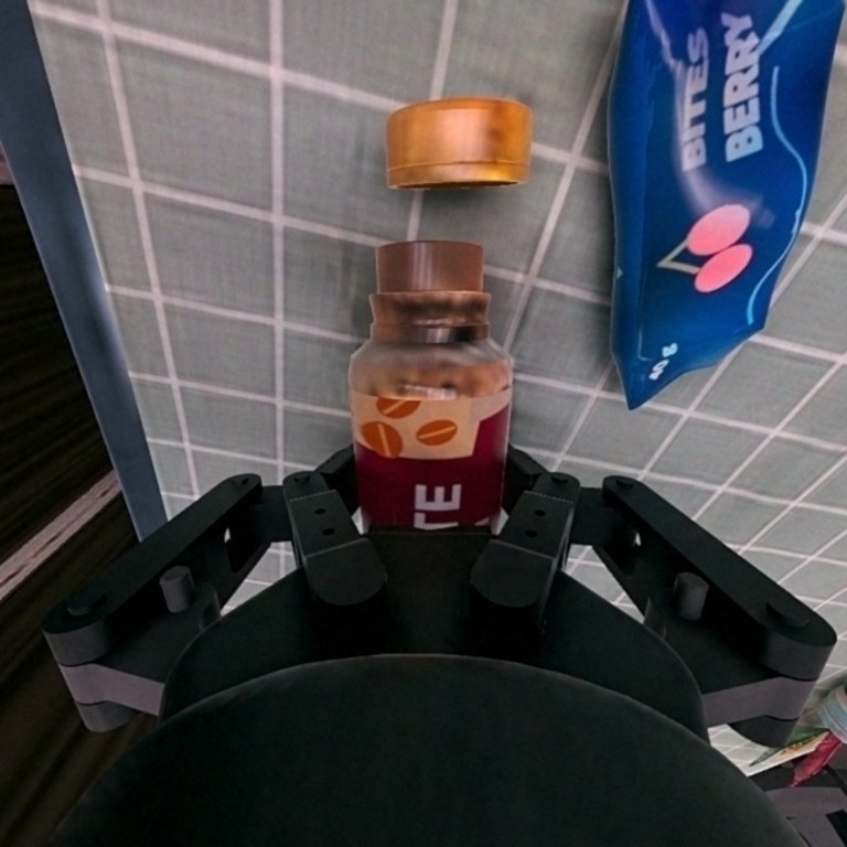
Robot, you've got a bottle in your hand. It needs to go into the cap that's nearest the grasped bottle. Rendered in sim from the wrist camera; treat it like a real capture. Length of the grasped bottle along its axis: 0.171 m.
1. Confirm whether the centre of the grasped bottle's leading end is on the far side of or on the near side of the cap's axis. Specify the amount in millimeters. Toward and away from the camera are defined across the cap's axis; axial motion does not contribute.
Can't tell exactly from this view: probably between 11.0 mm to the near side and 10.0 mm to the far side. I'd look again from closer, or from another side.
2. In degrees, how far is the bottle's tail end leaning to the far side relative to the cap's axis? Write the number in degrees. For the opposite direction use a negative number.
-13
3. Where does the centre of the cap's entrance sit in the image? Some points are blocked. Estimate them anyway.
[456, 185]
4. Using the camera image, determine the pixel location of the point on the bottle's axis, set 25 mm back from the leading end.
[429, 333]
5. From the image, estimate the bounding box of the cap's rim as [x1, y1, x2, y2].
[396, 181, 519, 188]
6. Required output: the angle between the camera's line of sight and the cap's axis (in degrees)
88
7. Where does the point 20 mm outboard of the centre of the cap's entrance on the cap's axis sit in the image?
[455, 264]
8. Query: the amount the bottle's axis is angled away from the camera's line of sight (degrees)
82
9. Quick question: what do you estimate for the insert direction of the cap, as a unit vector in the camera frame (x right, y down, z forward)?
[-0.03, -0.85, -0.53]
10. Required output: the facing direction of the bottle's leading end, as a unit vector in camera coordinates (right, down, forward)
[-0.01, -0.95, -0.33]
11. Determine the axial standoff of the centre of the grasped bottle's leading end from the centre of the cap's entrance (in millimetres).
15.8
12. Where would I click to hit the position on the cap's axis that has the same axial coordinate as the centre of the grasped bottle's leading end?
[455, 249]
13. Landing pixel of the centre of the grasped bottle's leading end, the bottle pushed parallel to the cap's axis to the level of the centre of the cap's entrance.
[428, 186]
